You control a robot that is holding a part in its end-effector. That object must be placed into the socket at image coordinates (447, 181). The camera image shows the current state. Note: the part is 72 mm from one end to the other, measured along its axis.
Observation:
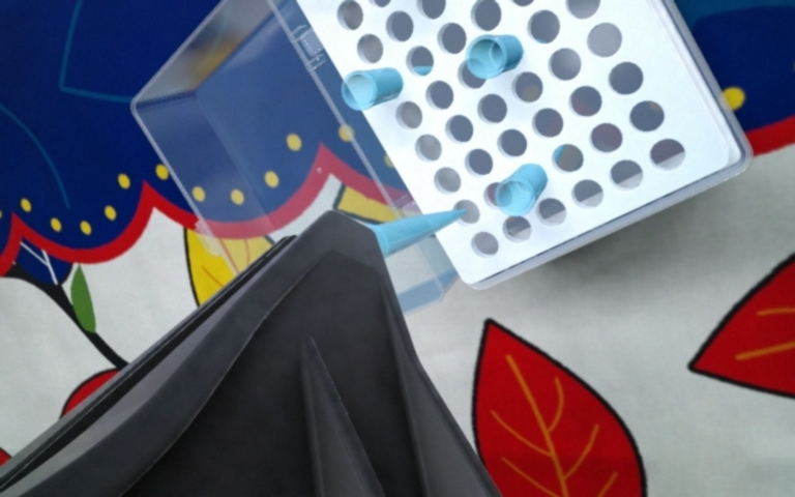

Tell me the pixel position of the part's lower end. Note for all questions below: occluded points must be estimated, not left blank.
(464, 212)
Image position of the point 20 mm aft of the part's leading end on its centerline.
(434, 222)
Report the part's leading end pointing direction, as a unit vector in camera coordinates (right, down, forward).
[0.45, -0.18, 0.87]
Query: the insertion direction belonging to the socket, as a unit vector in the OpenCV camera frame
[0.39, -0.32, 0.86]
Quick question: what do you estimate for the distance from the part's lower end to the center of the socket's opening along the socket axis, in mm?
6.3 mm
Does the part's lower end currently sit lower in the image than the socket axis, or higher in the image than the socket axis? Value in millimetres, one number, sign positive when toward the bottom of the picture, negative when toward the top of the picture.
6.1
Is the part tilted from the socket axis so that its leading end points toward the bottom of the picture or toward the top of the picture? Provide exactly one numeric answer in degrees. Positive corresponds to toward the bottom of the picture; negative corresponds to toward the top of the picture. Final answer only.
8.0
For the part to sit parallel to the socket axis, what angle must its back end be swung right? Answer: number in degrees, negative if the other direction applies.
4.2
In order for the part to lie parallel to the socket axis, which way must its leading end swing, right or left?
Left
